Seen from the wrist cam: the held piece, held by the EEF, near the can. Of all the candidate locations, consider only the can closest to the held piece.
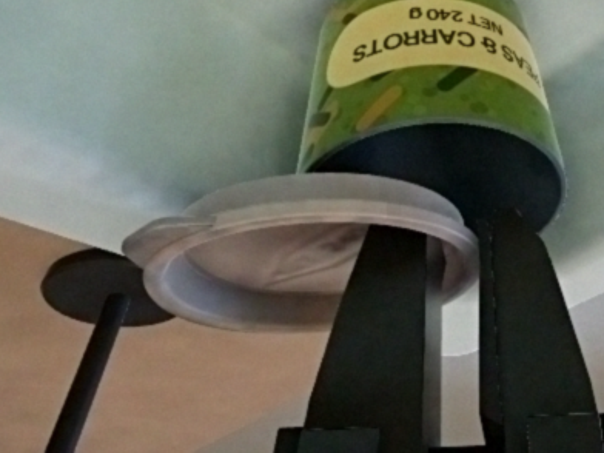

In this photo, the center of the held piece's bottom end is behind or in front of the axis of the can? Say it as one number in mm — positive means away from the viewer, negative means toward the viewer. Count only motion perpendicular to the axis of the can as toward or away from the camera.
-3

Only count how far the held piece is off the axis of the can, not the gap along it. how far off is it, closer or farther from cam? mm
closer, 3 mm

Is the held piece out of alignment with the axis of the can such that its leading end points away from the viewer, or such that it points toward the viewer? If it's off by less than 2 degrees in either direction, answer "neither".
toward

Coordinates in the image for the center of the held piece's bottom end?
(327, 238)

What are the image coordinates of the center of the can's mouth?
(433, 208)

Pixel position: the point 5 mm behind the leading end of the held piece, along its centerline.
(325, 262)

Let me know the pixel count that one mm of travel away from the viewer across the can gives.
2.5

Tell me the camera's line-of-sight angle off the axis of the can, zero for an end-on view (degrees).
58

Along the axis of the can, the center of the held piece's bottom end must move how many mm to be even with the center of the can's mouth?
8 mm

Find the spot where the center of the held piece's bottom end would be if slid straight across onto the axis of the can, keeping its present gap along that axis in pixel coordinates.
(435, 240)

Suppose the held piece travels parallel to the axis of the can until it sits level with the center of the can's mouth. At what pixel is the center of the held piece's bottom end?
(331, 205)
